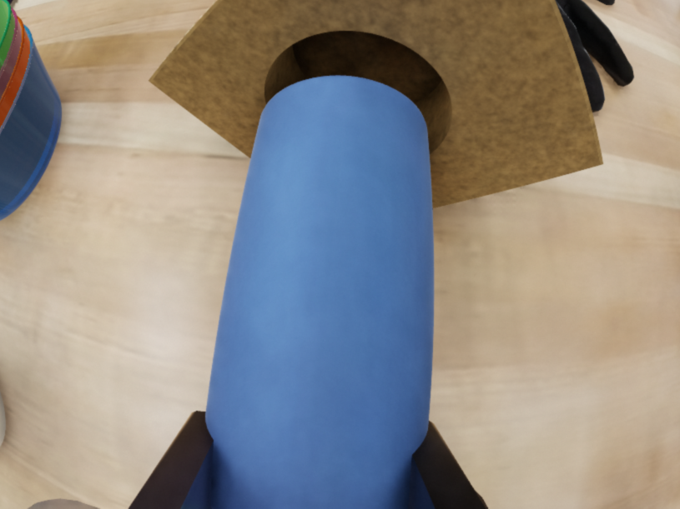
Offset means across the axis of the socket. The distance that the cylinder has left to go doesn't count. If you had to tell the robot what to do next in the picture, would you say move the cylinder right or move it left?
I'd say move it right.
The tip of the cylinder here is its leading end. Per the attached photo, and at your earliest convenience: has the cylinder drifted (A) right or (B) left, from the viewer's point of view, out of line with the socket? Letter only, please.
B
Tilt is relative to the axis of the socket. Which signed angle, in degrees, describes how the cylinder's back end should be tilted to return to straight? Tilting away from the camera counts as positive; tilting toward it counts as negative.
-4°
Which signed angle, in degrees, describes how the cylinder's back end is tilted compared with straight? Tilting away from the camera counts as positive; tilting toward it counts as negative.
+4°
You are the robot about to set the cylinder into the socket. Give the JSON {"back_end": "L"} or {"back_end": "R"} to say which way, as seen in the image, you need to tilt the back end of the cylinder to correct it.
{"back_end": "L"}
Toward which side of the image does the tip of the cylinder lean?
Left
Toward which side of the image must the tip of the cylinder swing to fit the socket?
Right
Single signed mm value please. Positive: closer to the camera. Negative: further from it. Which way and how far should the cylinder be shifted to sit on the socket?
4
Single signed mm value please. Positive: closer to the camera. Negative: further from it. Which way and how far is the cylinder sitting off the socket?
-4
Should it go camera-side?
Yes.
